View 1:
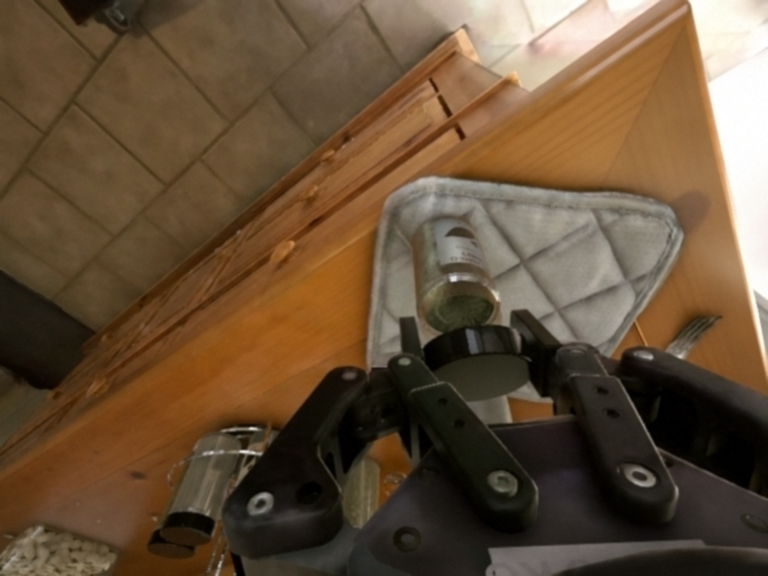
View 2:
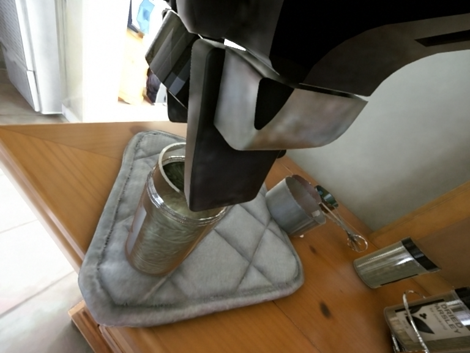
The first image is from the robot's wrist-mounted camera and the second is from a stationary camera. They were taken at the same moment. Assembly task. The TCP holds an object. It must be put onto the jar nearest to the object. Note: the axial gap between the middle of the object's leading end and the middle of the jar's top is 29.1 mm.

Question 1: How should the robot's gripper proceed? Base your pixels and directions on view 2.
Tilt the object's rear end 11 degrees left and 11 degrees toward the camera, pivoting on its leading end. Shift the object 8.7 mm right and 5.5 mm away from the camera. Then slide it straight on.
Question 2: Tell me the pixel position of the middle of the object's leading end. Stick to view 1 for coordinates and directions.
(471, 353)
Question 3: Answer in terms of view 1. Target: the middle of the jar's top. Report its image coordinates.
(461, 325)
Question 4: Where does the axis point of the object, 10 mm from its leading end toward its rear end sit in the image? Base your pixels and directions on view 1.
(476, 375)
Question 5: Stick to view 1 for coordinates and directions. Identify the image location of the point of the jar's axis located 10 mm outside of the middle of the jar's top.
(464, 339)
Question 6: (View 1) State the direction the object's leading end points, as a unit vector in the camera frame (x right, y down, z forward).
[-0.05, -0.77, 0.63]
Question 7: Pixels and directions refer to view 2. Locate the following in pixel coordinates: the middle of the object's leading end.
(210, 109)
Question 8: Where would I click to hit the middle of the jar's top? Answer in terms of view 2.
(203, 169)
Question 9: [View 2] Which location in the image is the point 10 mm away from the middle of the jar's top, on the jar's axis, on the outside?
(212, 154)
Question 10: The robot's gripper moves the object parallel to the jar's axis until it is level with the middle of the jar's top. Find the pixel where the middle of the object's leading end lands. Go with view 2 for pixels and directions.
(182, 167)
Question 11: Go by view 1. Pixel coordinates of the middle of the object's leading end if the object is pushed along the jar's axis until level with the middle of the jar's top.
(461, 309)
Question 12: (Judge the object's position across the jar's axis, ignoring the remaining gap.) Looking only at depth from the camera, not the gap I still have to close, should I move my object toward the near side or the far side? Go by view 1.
Toward the far side.
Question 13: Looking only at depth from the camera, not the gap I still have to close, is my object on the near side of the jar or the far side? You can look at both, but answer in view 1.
It's on the near side.
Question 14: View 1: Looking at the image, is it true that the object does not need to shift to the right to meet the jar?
Yes
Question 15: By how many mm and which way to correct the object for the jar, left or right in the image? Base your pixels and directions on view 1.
1.7 mm left
